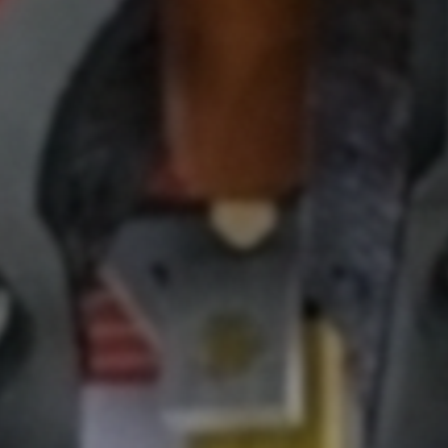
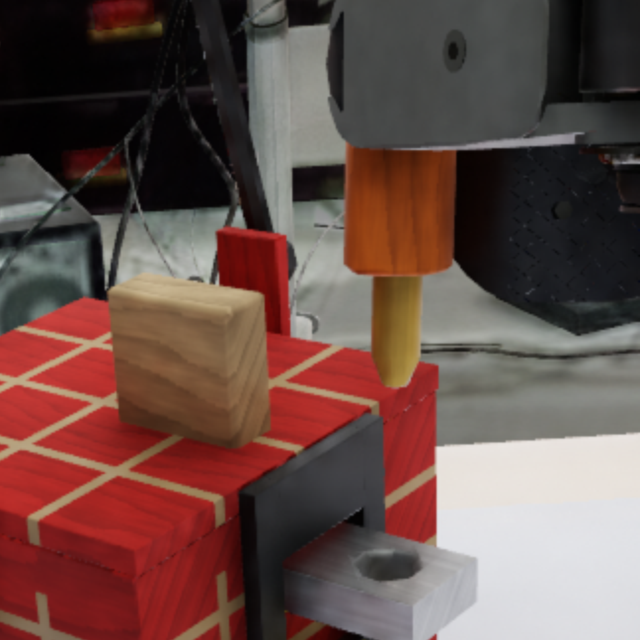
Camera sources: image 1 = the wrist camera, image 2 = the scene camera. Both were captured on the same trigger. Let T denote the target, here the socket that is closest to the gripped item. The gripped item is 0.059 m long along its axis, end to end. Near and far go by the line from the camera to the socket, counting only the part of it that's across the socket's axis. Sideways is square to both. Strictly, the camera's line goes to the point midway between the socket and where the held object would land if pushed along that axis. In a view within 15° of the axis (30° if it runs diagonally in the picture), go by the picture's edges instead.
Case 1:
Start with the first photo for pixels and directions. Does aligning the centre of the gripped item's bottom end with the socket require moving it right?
no

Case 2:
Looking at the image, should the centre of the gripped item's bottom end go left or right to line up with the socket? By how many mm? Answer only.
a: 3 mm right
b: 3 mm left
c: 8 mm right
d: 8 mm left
d
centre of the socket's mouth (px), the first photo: (224, 341)
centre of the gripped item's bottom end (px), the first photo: (243, 232)
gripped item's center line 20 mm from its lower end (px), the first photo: (242, 125)
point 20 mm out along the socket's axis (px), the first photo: (183, 273)
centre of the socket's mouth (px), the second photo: (387, 564)
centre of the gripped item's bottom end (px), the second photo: (394, 386)
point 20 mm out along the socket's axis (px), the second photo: (384, 427)
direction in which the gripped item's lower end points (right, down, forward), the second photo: [0.03, 0.97, 0.26]
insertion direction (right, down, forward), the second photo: [0.11, 0.89, 0.45]
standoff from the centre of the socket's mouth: 23 mm
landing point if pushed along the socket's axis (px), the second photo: (397, 538)
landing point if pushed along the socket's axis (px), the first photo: (283, 314)
